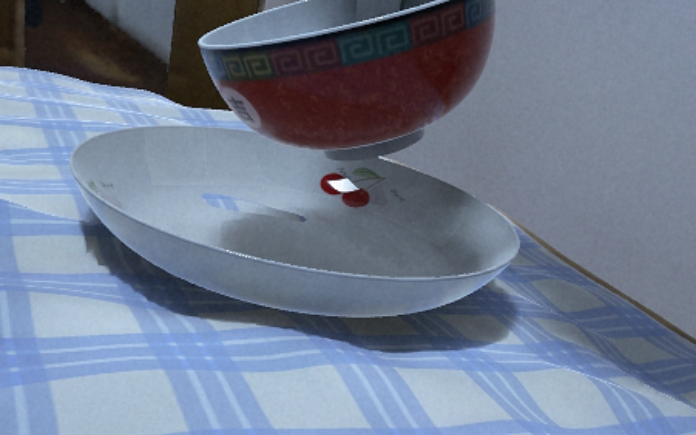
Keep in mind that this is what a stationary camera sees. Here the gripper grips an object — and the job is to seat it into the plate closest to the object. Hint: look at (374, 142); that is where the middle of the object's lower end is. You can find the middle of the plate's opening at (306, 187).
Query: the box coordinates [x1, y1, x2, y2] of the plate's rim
[74, 126, 515, 277]

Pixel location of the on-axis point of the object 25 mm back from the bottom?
(361, 82)

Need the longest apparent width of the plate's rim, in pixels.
450

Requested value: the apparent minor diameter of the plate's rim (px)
124

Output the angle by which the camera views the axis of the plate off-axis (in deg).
74.5

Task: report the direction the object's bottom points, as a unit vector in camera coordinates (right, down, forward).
[0.20, 0.86, 0.48]

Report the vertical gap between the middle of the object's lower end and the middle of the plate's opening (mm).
26.0

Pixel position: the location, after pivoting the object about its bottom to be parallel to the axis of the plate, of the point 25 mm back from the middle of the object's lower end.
(387, 81)

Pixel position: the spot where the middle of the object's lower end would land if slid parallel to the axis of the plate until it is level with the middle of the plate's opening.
(361, 201)

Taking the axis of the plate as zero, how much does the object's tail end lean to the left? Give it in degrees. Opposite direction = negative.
24.0

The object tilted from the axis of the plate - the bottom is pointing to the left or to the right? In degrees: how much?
24.0° right

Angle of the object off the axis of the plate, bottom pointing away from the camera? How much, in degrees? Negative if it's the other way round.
5.2

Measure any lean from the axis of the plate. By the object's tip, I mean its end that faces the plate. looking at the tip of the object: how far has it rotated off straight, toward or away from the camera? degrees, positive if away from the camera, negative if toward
+5.2°

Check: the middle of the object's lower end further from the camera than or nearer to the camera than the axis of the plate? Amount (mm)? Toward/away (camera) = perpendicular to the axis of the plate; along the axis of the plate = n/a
Unclear from this view: somewhere between 8.0 mm nearer and 3.0 mm further. A closer look or another angle would help.

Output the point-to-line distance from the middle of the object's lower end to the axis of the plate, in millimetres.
24.6
